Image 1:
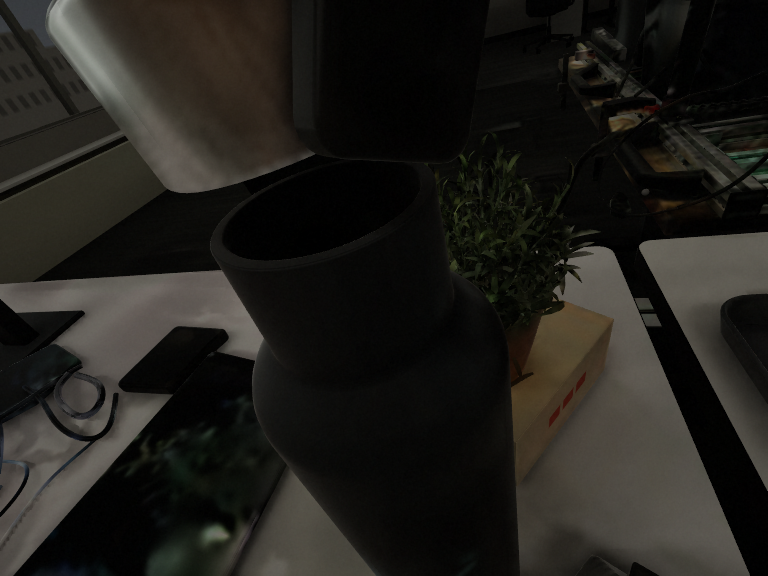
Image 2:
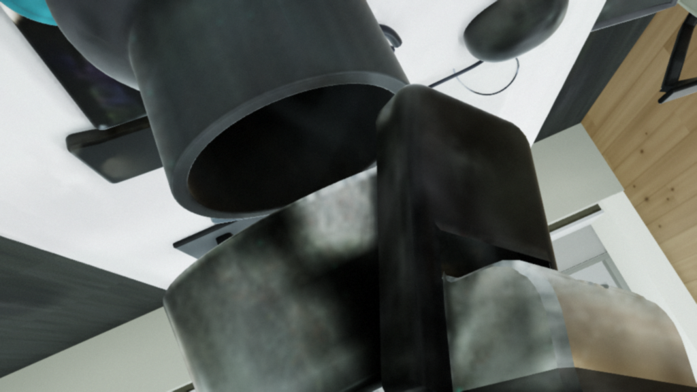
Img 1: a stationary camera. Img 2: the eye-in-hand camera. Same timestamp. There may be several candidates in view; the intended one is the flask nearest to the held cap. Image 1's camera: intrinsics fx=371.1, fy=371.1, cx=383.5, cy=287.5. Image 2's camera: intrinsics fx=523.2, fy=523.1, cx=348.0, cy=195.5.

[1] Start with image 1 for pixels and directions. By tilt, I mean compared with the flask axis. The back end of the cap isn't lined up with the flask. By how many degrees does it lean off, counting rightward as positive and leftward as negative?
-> -7°

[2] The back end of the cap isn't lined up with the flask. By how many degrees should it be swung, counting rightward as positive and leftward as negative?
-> +7°

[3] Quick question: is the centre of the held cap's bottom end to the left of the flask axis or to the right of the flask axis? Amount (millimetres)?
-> Right, 3.8 mm
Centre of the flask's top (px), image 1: [321, 200]
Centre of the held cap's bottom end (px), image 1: [311, 112]
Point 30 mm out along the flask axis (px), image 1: [259, 32]
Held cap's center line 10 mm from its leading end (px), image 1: [283, 51]
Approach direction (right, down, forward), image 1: [0.23, 0.77, 0.60]
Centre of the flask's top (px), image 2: [301, 158]
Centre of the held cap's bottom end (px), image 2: [326, 233]
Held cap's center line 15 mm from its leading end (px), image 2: [365, 315]
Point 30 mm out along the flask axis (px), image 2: [364, 307]
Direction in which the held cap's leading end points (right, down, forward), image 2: [-0.43, -0.87, 0.23]
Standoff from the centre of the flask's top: 16.7 mm
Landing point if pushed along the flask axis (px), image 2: [292, 152]
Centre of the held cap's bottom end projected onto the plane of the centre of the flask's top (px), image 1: [338, 196]
